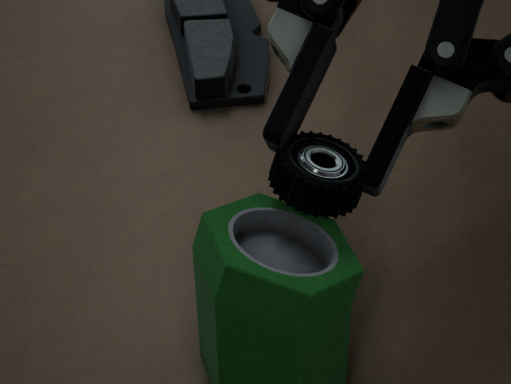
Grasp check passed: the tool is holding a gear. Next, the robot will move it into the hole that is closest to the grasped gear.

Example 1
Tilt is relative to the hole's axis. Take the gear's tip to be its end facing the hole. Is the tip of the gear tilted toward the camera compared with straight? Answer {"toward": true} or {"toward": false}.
{"toward": false}

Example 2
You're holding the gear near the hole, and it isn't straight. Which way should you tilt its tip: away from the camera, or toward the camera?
toward

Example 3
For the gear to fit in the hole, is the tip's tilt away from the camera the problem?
Yes

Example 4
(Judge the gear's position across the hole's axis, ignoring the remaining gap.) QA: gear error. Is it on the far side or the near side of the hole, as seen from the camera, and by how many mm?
Far side, 17.4 mm

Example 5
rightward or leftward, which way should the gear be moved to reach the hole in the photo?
leftward
